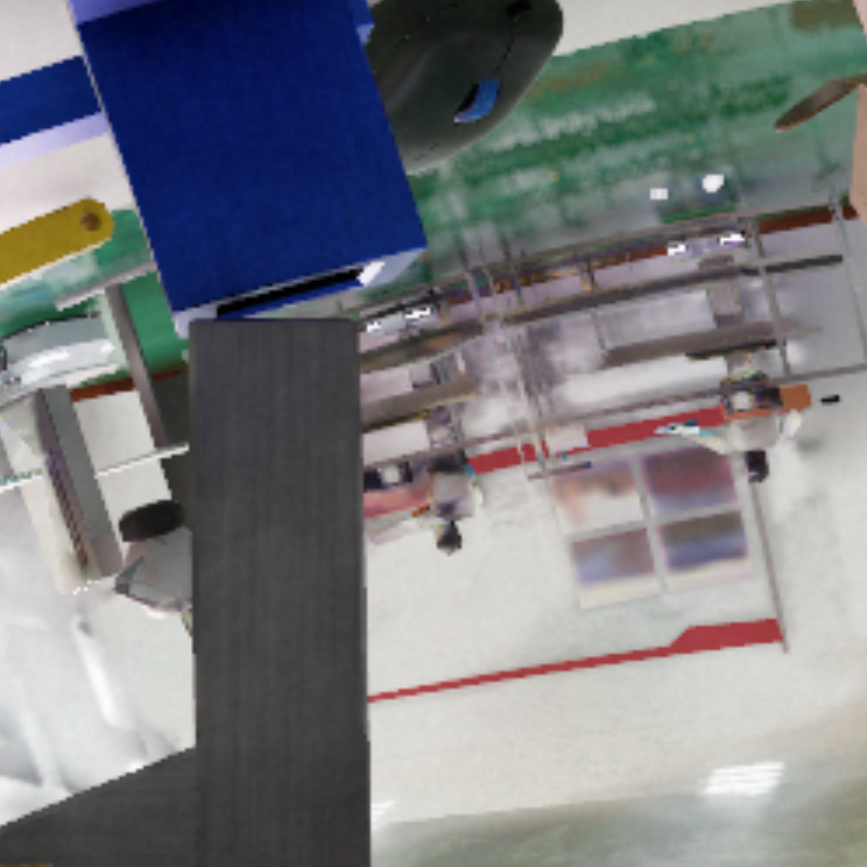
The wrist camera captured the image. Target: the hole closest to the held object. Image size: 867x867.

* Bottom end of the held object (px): [270, 343]
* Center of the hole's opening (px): [293, 294]
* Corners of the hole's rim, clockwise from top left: [215, 306], [381, 262], [362, 284], [214, 324]
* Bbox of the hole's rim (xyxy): [214, 262, 381, 324]
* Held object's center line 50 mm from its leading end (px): [278, 735]
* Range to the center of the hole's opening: 18.0 cm
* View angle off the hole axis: 84°
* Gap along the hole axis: 0.0064 m
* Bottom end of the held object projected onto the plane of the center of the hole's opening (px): [255, 296]
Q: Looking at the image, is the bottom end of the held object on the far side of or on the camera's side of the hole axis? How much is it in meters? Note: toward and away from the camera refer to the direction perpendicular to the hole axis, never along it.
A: Can't tell exactly from this view: probably between 0.0210 m to the camera's side and 0.0030 m to the camera's side. I'd look again from closer, or from another side.
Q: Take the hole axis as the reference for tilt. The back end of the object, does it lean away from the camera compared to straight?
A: No
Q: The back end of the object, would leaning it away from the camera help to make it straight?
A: Yes
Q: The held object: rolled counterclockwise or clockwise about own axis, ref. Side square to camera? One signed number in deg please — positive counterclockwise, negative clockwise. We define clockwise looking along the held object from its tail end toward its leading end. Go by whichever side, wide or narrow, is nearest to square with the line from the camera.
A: -3
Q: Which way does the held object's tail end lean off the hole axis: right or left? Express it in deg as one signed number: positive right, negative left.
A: -14
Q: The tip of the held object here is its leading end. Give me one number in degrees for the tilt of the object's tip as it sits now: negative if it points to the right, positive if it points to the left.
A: -14°
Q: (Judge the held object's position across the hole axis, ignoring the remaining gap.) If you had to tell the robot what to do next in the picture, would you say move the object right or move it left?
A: I'd say move it right.
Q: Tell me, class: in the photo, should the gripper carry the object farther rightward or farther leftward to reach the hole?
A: It should carry it farther rightward.
